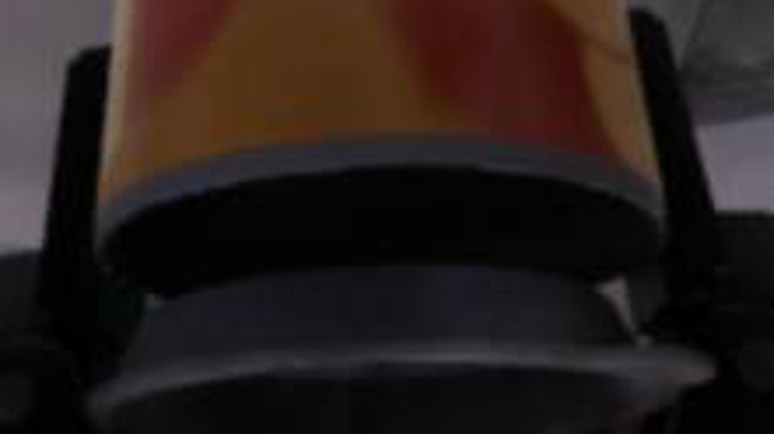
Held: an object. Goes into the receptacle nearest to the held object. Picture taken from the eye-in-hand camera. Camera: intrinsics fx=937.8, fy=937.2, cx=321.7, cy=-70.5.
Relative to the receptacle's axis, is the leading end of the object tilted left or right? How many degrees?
1 degree left
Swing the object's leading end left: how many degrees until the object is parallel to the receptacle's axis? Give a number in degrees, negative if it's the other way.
-1
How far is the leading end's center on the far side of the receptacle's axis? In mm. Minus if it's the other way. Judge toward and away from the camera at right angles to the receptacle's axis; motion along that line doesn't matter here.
12.0
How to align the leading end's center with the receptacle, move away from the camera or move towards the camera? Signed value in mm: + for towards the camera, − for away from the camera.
12.0
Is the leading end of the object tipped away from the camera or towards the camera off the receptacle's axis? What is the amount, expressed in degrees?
1 degree away
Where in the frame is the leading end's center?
(375, 328)
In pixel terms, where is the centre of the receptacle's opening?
(378, 261)
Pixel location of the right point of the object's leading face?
(615, 318)
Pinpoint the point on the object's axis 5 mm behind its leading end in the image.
(378, 373)
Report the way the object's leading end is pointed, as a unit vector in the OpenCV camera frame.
[-0.03, -0.82, 0.57]
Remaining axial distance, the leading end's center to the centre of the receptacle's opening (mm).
4.6 mm
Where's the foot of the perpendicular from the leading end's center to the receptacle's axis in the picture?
(380, 305)
